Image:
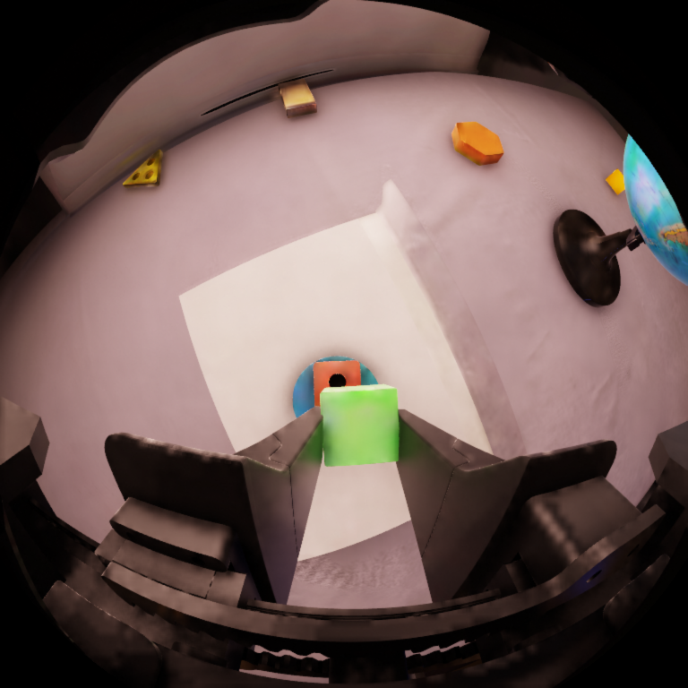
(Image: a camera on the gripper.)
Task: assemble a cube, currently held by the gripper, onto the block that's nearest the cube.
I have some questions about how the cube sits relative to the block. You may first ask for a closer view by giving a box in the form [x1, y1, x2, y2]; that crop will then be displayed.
[270, 310, 460, 500]
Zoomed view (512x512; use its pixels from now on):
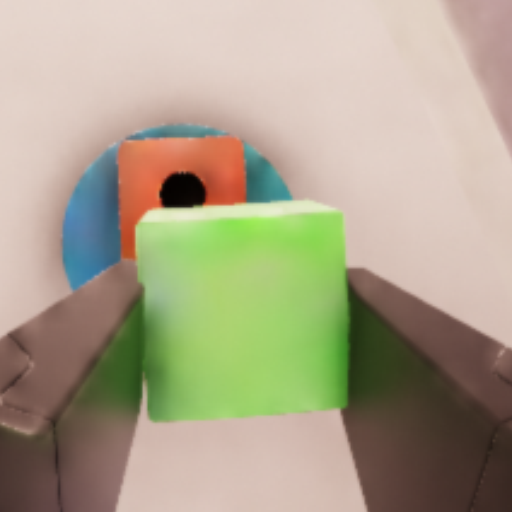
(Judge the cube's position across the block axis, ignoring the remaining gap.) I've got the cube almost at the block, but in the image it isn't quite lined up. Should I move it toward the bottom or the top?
top
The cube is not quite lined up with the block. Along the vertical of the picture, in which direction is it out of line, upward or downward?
Downward
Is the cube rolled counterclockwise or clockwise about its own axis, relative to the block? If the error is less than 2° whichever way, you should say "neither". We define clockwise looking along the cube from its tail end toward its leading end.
neither
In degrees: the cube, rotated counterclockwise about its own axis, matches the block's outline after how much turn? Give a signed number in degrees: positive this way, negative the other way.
-1
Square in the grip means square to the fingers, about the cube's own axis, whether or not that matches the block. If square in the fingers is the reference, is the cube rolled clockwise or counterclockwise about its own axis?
Counterclockwise
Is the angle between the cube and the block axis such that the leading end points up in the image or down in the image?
Up
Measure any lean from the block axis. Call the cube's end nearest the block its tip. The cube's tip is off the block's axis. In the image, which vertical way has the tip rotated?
Up
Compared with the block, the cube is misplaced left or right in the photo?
Right
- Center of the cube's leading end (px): (234, 286)
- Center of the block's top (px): (184, 245)
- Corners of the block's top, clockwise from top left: (115, 139), (244, 134), (252, 346), (125, 352)
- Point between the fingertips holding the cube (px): (226, 298)
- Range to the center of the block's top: 15.4 cm
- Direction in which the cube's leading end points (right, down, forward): [-0.01, 0.09, 1.00]
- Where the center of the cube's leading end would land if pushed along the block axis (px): (224, 266)
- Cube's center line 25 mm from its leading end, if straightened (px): (246, 312)
